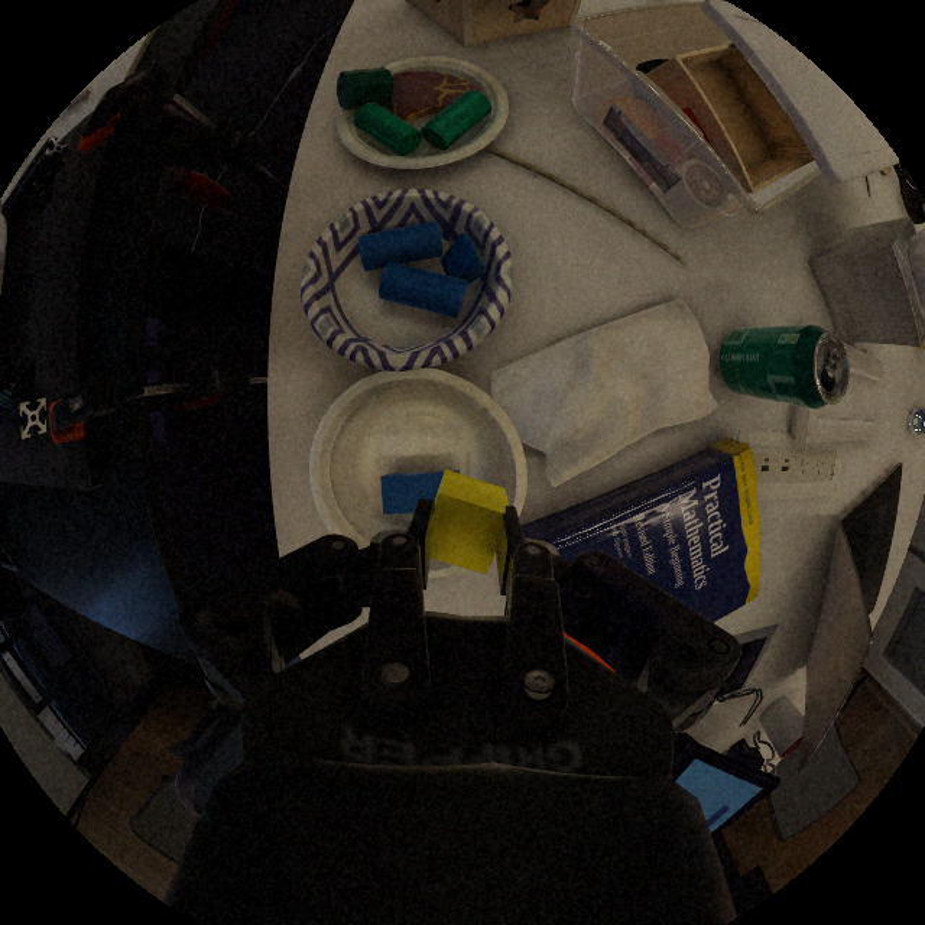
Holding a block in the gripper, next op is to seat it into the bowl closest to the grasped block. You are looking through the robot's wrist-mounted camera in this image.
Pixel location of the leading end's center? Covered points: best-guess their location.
[465, 506]

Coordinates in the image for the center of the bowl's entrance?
[414, 482]

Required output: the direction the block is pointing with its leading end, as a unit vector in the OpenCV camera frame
[0.02, -0.29, 0.96]

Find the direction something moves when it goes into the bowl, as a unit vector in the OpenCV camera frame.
[0.01, -0.25, 0.97]

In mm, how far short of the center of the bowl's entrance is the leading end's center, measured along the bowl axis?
Unclear at this size: roughly 51 to 77 mm. A closer look would help.

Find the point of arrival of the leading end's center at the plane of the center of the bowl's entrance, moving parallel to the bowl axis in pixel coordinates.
[465, 466]

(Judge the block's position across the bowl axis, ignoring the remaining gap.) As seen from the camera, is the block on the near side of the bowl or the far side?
near

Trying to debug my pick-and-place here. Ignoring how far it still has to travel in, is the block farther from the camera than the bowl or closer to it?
Closer

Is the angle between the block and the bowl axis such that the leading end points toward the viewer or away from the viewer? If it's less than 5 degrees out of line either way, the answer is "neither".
neither

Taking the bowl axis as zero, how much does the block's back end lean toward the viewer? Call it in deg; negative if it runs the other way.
-2.3

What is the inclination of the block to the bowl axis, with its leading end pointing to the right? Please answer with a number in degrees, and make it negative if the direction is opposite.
0.2

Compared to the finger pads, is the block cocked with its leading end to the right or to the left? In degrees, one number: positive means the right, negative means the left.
0.2

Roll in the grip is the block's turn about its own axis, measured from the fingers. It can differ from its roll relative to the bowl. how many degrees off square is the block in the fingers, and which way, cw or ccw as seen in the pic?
14.8° cw

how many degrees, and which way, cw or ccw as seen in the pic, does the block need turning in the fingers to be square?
14.8° ccw
